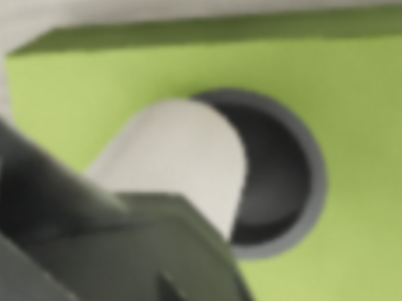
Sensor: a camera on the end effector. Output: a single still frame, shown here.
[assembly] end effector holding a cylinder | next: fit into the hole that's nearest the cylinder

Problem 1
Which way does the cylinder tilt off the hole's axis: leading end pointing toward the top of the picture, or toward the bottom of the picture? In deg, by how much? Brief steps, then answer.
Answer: Leading end at [179, 163]
10 mm back along its center line: [172, 177]
If it were straight, that would be at [166, 180]
The difference has a component of 3.7 px toward the top of the picture
At about 4.46 px/mm, that's 3.7 / 4.46 = 0.8 mm
Its rear end leans asin(0.8 / 10) = 5° that way, so its leading end points toward the bottom of the picture
So: down, 5 degrees
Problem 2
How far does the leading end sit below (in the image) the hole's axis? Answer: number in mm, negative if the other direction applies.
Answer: -3.0
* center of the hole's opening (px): [234, 176]
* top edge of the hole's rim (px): [236, 103]
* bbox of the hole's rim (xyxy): [161, 103, 311, 246]
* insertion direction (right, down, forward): [0.30, -0.23, 0.92]
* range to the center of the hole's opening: 19.9 cm
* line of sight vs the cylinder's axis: 19 degrees
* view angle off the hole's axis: 25 degrees
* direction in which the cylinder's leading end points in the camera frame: [0.19, -0.16, 0.97]
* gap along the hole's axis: 3.5 mm
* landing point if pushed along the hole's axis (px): [183, 157]
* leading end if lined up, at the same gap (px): [230, 182]
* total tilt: 8 degrees
